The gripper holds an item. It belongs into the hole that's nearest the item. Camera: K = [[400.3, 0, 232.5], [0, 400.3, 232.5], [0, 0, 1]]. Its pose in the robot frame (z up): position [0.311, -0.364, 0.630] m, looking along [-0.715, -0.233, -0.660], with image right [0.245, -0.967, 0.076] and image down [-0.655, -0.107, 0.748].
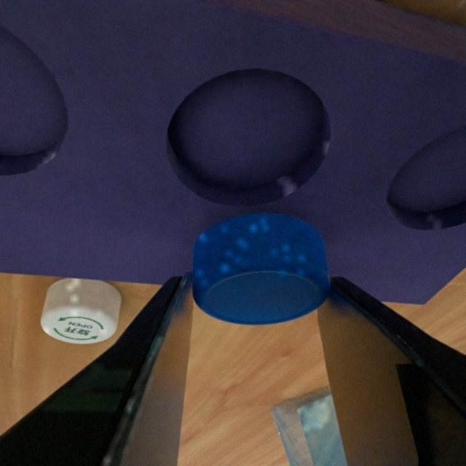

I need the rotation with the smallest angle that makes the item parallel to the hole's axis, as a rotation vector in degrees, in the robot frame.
[2, 6, 0]
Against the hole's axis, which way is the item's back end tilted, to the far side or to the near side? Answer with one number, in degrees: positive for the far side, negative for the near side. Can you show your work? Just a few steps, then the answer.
If it were straight, the item would be seen about 52° from end-on
It's seen about 57° from end-on
Its back end leans 57 - 52 = 5° to the far side, so its leading end points to the near side
Final answer: 5
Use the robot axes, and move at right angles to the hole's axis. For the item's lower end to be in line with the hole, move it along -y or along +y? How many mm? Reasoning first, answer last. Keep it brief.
Move right ≈ 1.7 mm, along [0.39, -0.92, 0.00]
Move to the far side ≈ -19.0 mm, along [-0.92, -0.39, 0.00]
y: 1.7 × -0.92 + -19.0 × -0.39 = 5.8 mm
Final answer: 5.8 mm +y
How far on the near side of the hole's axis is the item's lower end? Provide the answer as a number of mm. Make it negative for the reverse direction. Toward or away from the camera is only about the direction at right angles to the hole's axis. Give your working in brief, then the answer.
Leading end at (258, 253), hole at (248, 147)
Gap along the axis ≈ 14.9 mm
Pushed straight in, it lands at (251, 208)
Its miss has a component of 59.7 px to the far side
Scale that way ≈ 3.14 px/mm
Offset = 59.7 / 3.14 = 19.0 mm
Final answer: -19.0
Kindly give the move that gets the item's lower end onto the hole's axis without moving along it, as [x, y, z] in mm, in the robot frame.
[18.2, 5.9, 0.0]
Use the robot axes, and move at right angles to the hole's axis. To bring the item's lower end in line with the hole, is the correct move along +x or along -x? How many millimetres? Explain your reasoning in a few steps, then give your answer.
Move right ≈ 1.7 mm, along [0.39, -0.92, 0.00]
Move to the far side ≈ -19.0 mm, along [-0.92, -0.39, 0.00]
x: 1.7 × 0.39 + -19.0 × -0.92 = 18.1 mm
Final answer: 18.1 mm +x
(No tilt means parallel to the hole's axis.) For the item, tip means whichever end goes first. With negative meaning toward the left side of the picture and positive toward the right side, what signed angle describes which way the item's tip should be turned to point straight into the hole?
-4°
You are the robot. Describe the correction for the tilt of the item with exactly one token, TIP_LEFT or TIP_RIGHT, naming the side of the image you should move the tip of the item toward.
TIP_LEFT
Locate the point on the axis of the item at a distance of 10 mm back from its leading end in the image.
(260, 292)
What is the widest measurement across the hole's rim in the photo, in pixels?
166
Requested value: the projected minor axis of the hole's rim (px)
135
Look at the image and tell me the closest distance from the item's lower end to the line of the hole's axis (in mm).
19.1
